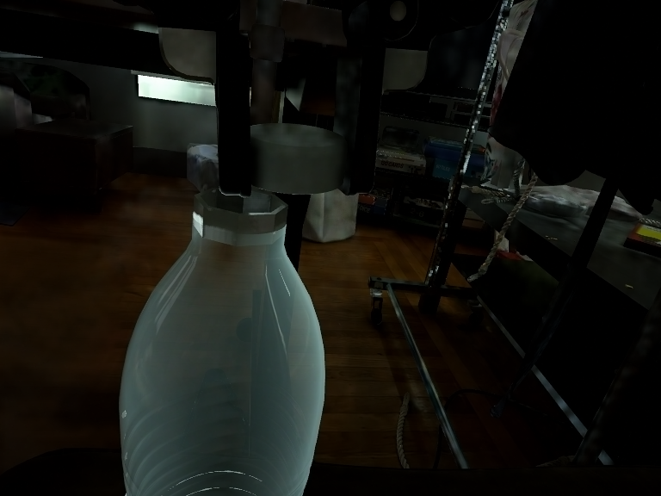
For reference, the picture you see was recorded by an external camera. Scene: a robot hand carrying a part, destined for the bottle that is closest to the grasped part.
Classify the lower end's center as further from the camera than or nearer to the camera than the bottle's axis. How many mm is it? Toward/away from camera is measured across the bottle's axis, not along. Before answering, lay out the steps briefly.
Lower end at (292,176), bottle at (242,199)
Gap along the axis ≈ 6.1 mm
Pushed straight on, it lands at (289,196)
Its miss has a component of 8.3 px further from the camera
Scale that way ≈ 1.02 px/mm
Offset = 8.3 / 1.02 = 8.1 mm
=> 8.1 mm further
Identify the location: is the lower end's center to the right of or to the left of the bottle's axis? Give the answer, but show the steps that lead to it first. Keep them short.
Lower end at (292,176), bottle at (242,199)
Gap along the axis ≈ 6.1 mm
Pushed straight on, it lands at (289,196)
Its miss has a component of 47.3 px to the right
Scale that way ≈ 3.63 px/mm
Offset = 47.3 / 3.63 = 13.0 mm
=> right
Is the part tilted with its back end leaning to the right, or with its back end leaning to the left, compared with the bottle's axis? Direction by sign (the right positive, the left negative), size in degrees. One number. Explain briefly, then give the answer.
Lower end at (292,176)
10 mm back along its center line: (294,141)
If it were straight, that would be at (296,140)
The difference has a component of 1.8 px to the left
At about 3.65 px/mm, that's 1.8 / 3.65 = 0.5 mm
Its back end leans asin(0.5 / 10) = 3° that way, so its lower end points to the right
=> -3
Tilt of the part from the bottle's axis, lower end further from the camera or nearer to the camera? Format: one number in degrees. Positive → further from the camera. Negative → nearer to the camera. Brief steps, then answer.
If it were straight, the part would be seen about 77° from end-on
It's seen about 72° from end-on
Its back end leans 77 - 72 = 5° nearer to the camera, so its lower end points further from the camera
=> 5
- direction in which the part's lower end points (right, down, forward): [-0.10, 0.88, 0.46]
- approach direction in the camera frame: [-0.14, 0.92, 0.38]
